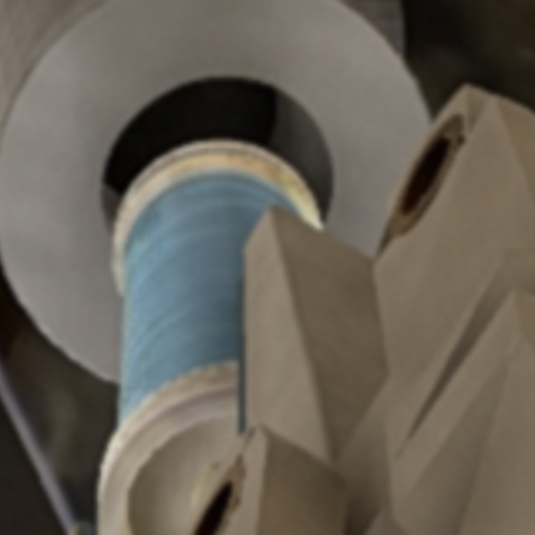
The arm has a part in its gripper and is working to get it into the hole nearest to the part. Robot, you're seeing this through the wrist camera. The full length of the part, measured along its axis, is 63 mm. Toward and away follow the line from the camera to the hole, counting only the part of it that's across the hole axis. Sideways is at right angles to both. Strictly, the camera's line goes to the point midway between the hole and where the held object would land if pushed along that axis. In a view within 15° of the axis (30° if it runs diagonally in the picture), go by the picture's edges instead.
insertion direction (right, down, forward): [-0.15, -0.18, 0.97]
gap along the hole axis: 1 mm
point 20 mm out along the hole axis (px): (254, 255)
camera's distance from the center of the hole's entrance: 19.8 cm
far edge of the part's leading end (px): (262, 323)
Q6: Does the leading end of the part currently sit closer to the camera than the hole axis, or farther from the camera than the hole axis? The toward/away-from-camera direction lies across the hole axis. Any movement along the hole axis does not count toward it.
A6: farther
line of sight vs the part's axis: 19°
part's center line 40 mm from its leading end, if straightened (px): (299, 399)
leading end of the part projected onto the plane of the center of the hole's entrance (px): (214, 231)
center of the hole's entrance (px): (218, 188)
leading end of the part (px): (217, 236)
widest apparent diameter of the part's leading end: 207 px
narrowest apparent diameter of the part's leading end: 194 px
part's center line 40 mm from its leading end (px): (231, 403)
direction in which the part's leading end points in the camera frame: [-0.02, -0.18, 0.98]
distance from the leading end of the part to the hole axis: 4 mm
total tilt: 8°
